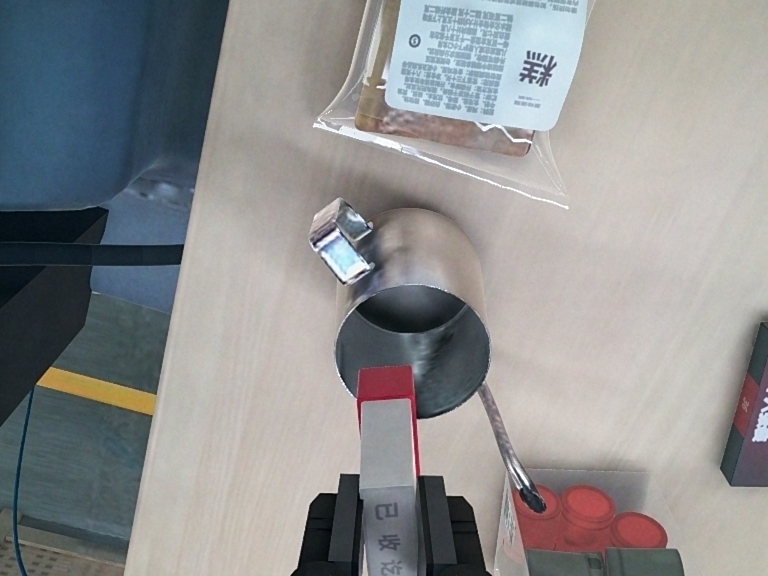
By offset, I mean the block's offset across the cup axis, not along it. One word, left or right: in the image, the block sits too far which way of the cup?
left

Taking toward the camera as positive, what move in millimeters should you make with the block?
-4 mm

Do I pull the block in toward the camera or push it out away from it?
Push it out away from the camera, 4 mm.

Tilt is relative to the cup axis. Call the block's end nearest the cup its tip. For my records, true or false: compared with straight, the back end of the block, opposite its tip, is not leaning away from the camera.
True

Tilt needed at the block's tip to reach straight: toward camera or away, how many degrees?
Toward, 7°

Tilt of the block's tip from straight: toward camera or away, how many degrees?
Away, 7°

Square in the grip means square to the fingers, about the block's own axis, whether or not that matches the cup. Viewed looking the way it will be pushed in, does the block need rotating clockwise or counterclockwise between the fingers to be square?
clockwise

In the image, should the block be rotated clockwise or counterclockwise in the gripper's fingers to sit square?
clockwise
